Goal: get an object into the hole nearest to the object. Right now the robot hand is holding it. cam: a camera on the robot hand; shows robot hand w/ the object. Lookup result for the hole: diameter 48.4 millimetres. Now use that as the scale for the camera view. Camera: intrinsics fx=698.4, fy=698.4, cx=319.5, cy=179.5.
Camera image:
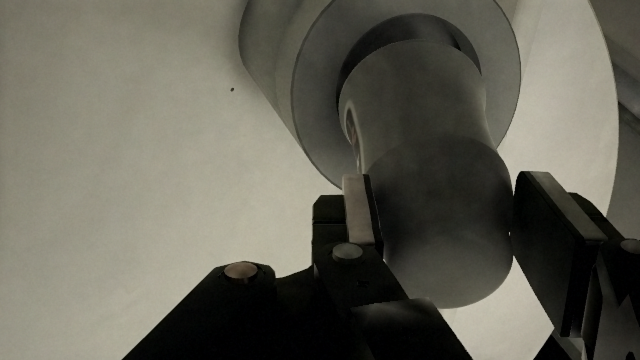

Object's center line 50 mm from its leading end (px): (438, 213)
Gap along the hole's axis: 0.0092 m
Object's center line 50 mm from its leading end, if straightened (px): (485, 153)
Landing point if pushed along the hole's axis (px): (401, 97)

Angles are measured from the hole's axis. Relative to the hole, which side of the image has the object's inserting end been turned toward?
Right

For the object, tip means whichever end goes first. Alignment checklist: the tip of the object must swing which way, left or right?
left
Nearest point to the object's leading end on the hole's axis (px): (421, 98)

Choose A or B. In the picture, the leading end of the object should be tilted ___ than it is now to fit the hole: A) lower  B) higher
A

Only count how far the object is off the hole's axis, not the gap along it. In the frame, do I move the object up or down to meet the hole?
up

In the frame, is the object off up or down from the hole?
down
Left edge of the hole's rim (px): (335, 96)
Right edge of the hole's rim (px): (481, 88)

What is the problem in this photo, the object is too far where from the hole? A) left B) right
A
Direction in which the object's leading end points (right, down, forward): [-0.03, -0.62, 0.78]
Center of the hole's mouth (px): (410, 91)
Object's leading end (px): (411, 104)
